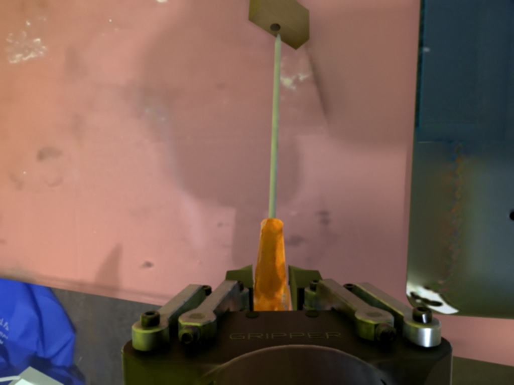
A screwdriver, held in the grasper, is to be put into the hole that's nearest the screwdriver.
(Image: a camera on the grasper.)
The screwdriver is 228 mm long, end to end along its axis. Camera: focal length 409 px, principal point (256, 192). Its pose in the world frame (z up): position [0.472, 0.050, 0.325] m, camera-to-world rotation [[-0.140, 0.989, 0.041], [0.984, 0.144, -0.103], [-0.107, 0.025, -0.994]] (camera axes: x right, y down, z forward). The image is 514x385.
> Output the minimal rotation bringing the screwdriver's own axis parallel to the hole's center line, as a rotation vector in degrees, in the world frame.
[0, -2, 0]
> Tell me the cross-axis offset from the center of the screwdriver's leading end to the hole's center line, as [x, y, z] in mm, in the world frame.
[-0.4, -2.4, 1.6]
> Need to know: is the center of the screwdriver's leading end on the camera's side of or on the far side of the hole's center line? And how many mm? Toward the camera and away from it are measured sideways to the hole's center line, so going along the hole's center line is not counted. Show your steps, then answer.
Leading end at (278, 34), hole at (275, 27)
Gap along the axis ≈ 5.1 mm
Pushed straight in, it lands at (278, 29)
Its miss has a component of 1.7 px away from the camera
Scale that way ≈ 1.09 px/mm
Offset = 1.7 / 1.09 = 1.6 mm
Final answer: 1.6 mm to the far side
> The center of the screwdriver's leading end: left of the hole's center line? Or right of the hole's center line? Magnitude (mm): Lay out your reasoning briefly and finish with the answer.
Leading end at (278, 34), hole at (275, 27)
Gap along the axis ≈ 5.1 mm
Pushed straight in, it lands at (278, 29)
Its miss has a component of 3.5 px right
Scale that way ≈ 1.41 px/mm
Offset = 3.5 / 1.41 = 2.5 mm
Final answer: 2.5 mm right
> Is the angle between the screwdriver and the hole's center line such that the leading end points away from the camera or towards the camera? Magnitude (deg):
2° towards
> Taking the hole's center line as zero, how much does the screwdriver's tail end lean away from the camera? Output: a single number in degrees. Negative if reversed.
2
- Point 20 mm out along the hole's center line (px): (274, 49)
